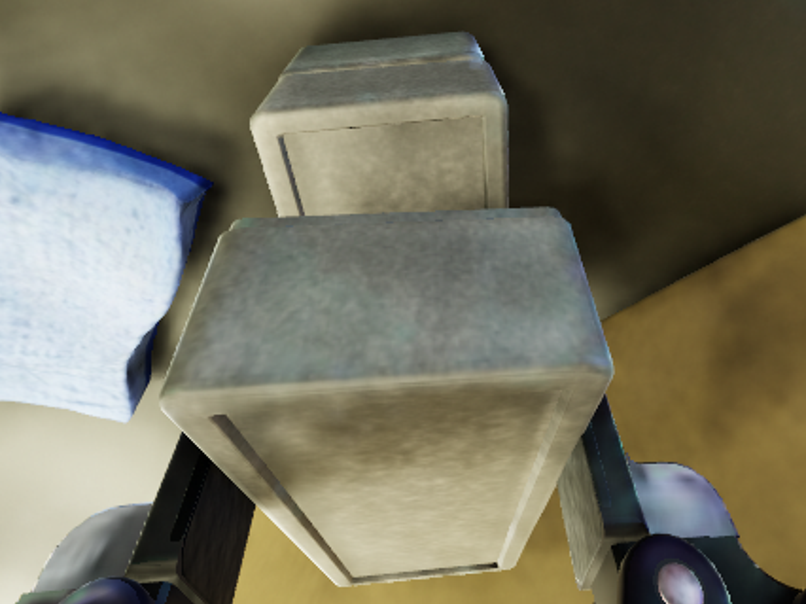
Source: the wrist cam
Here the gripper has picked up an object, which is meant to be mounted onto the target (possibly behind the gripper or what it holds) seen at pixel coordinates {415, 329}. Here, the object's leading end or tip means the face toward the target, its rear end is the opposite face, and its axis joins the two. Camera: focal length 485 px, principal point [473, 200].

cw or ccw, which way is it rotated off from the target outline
cw
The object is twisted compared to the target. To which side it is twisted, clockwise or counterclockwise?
Clockwise
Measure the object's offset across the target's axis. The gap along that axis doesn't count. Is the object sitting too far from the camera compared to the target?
Yes
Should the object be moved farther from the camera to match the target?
No
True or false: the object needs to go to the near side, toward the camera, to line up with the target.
True
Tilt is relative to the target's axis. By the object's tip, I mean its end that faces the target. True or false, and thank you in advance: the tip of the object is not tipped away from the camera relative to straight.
True
